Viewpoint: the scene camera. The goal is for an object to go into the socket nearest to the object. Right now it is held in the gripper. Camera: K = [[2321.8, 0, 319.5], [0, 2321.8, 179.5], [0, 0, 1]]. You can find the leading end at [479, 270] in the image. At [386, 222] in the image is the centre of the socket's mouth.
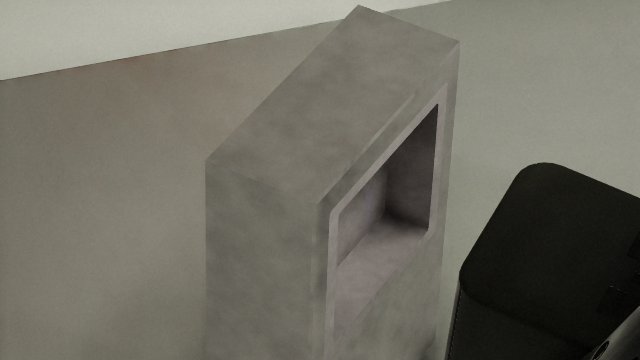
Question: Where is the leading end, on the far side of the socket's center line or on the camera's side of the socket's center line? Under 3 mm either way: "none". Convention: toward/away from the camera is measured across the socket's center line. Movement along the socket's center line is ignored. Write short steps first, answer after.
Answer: Leading end at [479, 270], socket at [386, 222]
Gap along the axis ≈ 26.6 mm
Pushed straight in, it lands at [381, 230]
Its miss has a component of 0.8 px towards the camera
Scale that way ≈ 1.38 px/mm
Offset = 0.8 / 1.38 = 0.6 mm
Answer: none
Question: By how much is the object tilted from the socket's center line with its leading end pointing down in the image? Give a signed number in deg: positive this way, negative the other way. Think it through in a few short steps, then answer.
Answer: Leading end at [479, 270]
30 mm back along its center line: [595, 320]
If it were straight, that would be at [594, 315]
The difference has a component of 3.5 px down in the image
At about 4.28 px/mm, that's 3.5 / 4.28 = 0.8 mm
Its tail end leans asin(0.8 / 30) = 2° that way, so its leading end points up in the image
Answer: -2
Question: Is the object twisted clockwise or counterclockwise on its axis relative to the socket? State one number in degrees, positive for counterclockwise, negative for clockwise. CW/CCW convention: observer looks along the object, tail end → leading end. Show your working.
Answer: Across its leading end, its midline runs from [444, 327] to [513, 214]
Matched to the socket, that would run from [445, 321] to [512, 221]
So it's rolled about 7° counterclockwise
Answer: 7
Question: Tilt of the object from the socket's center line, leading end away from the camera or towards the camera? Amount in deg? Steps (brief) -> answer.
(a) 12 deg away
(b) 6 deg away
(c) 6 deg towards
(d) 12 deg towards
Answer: If it were straight, the object would be seen about 73° from end-on
It's seen about 79° from end-on
Its tail end leans 79 - 73 = 6° away from the camera, so its leading end points towards the camera
Answer: c
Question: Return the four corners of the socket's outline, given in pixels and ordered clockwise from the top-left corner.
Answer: [439, 100], [428, 229], [332, 345], [338, 214]
